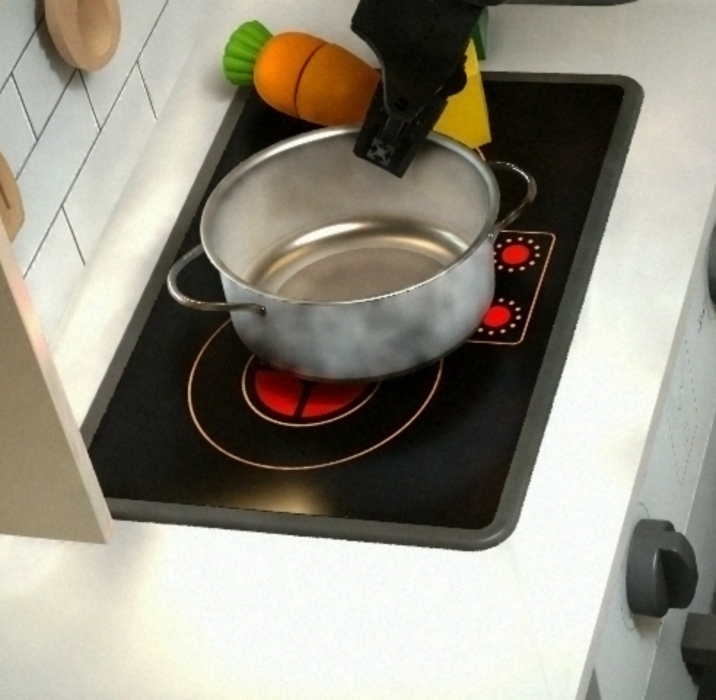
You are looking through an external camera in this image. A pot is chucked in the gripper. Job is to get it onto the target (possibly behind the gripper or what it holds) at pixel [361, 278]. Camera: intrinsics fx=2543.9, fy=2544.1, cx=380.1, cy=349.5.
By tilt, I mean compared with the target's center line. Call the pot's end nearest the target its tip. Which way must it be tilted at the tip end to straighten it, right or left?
right

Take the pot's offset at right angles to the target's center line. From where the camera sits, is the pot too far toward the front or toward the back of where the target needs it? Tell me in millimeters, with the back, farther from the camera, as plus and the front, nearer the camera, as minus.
-30 mm

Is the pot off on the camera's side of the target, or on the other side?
the camera's side

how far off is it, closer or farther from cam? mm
closer, 30 mm

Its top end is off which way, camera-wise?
Away from the camera.

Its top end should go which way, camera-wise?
Toward the camera.
